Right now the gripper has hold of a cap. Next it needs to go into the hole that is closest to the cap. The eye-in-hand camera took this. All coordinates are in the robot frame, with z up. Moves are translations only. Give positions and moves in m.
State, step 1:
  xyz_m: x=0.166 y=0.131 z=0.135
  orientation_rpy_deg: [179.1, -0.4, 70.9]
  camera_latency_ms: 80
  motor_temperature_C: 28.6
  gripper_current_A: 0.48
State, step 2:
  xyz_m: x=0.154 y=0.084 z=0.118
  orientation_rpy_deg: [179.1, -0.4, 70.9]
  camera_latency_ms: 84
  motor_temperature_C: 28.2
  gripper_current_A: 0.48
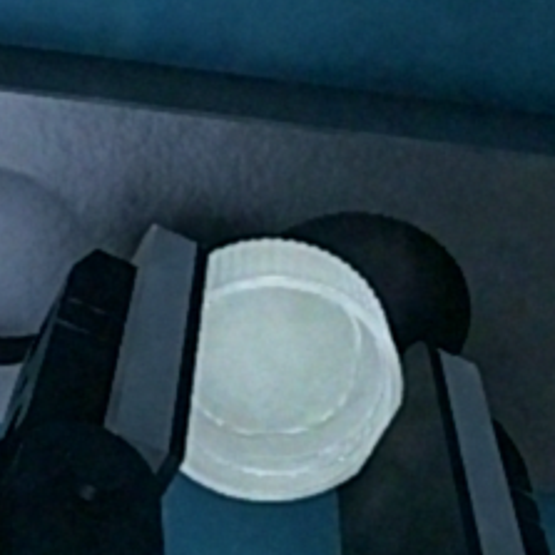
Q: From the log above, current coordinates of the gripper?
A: x=0.154 y=0.084 z=0.118

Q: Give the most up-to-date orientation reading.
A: [179.1, -0.4, 70.9]

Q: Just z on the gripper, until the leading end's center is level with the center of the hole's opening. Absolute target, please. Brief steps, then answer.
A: Now at x=0.154 y=0.084 z=0.118
Move by x=0.000 y=0.000 z=-0.006
x: 0.154 + 0.000 = 0.154
y: 0.084 + 0.000 = 0.084
z: 0.118 - 0.006 = 0.112
Answer: x=0.154 y=0.084 z=0.112

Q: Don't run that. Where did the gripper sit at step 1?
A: x=0.166 y=0.131 z=0.135
